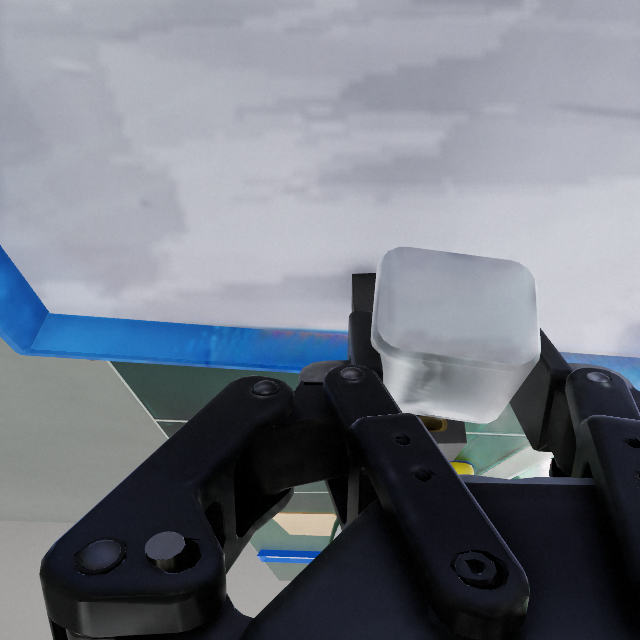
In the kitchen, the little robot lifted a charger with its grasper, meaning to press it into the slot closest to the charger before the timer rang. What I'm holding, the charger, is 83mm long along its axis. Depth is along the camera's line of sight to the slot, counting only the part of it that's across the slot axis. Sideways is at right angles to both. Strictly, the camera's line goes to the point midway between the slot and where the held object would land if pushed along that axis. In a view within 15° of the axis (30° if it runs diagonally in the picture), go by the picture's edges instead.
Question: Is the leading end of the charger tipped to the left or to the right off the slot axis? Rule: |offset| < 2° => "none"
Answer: none

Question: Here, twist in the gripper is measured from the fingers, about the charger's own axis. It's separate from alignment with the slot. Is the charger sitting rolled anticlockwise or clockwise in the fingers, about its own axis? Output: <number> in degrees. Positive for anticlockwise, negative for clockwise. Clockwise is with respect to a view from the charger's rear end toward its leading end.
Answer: -5

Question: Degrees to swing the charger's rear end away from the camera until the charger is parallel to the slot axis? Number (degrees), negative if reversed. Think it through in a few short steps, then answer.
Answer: If it were straight, the charger would be seen about 17° from end-on
It's seen about 20° from end-on
Its rear end leans 20 - 17 = 3° further from the camera, so its leading end points nearer to the camera
So: -3

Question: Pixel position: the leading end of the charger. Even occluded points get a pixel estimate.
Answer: (412, 413)

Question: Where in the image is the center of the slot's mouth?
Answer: (410, 424)

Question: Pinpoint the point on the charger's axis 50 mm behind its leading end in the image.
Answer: (437, 358)

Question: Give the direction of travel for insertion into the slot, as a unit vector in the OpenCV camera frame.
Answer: [0.04, 0.42, 0.91]

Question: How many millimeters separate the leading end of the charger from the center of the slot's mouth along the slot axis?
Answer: 14.8 mm

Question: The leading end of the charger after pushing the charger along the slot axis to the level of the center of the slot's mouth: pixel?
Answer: (408, 424)

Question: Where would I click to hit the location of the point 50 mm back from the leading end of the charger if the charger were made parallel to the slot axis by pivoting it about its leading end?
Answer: (430, 365)

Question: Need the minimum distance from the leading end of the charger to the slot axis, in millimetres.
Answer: 0.7 mm
